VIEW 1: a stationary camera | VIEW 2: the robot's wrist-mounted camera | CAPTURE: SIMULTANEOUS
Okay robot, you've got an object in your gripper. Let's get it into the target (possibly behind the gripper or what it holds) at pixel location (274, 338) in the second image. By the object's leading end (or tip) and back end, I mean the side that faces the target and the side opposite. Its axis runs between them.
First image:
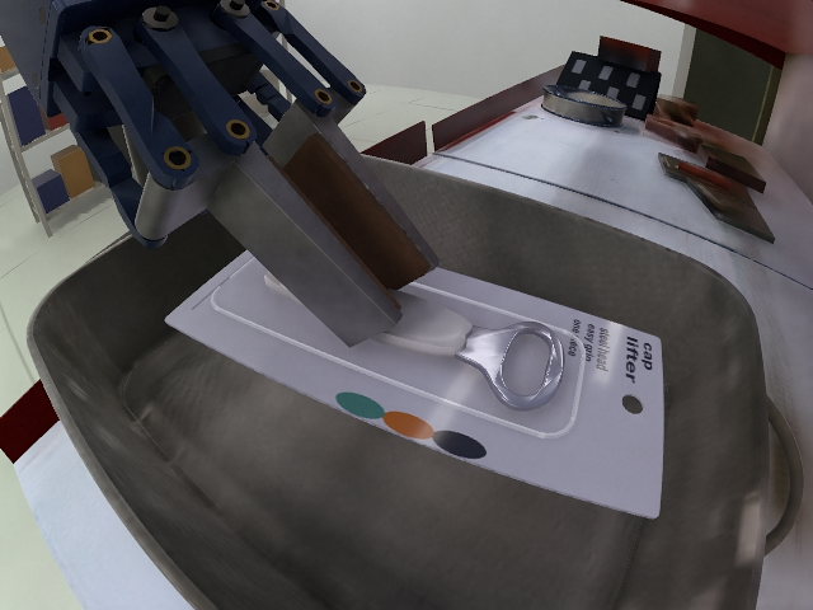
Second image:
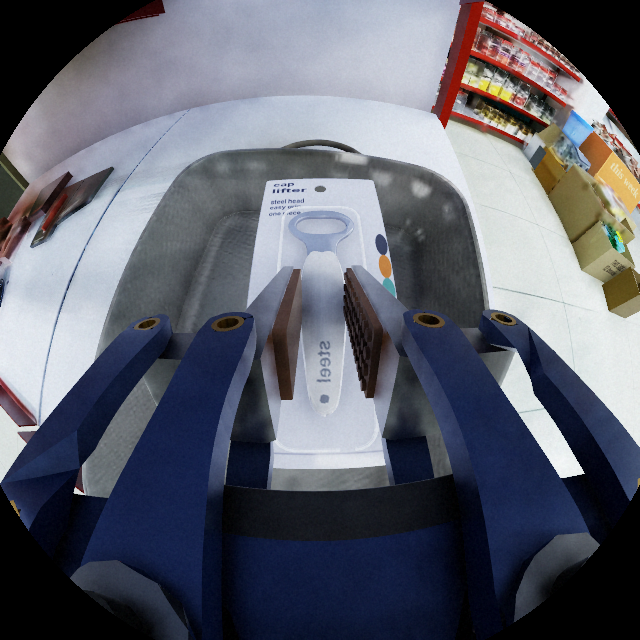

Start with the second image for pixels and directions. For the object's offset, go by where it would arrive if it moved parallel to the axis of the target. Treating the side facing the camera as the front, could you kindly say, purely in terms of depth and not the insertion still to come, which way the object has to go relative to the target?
Toward the front
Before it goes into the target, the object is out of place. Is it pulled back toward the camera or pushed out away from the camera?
Pushed out
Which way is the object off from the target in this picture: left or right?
right
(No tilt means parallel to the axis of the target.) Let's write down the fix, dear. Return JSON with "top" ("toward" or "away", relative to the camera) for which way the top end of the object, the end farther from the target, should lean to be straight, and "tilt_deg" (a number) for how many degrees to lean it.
{"top": "toward", "tilt_deg": 2}
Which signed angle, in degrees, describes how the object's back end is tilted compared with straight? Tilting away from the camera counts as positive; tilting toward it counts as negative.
+2°
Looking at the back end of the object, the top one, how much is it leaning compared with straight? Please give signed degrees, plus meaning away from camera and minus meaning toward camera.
+2°
